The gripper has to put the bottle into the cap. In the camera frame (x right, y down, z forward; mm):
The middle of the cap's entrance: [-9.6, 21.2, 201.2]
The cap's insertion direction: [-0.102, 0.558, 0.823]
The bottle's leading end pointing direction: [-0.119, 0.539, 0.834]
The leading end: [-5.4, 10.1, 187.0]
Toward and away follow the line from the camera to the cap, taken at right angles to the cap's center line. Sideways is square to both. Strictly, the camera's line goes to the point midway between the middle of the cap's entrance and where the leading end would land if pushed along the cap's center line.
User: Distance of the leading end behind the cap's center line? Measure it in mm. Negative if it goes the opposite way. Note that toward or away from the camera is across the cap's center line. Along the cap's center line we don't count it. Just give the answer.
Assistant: 1.4
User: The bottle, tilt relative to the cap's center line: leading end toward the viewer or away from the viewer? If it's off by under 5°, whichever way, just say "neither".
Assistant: neither
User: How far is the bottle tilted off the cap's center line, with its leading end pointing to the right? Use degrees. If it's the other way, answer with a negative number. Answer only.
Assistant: -1
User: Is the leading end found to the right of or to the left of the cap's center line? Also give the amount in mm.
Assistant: Right, 2.2 mm
